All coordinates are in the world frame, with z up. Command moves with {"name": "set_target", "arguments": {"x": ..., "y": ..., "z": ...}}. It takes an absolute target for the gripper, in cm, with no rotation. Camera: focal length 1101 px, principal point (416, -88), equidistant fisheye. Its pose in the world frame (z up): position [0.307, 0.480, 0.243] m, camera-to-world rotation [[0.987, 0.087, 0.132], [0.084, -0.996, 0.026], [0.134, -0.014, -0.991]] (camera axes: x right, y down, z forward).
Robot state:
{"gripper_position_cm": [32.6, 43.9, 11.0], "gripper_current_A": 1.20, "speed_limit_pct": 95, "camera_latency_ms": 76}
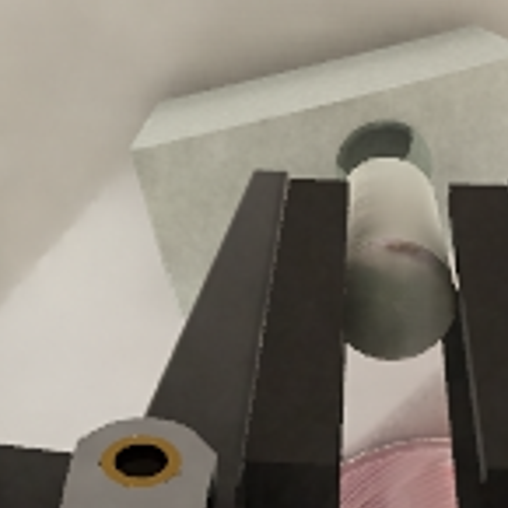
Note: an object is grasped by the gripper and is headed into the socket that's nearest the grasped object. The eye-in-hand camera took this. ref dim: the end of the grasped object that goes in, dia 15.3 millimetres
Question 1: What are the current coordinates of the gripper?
[32.6, 43.9, 11.0]
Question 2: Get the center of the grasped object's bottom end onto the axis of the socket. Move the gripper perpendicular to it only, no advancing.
{"name": "set_target", "arguments": {"x": 32.8, "y": 43.9, "z": 11.0}}
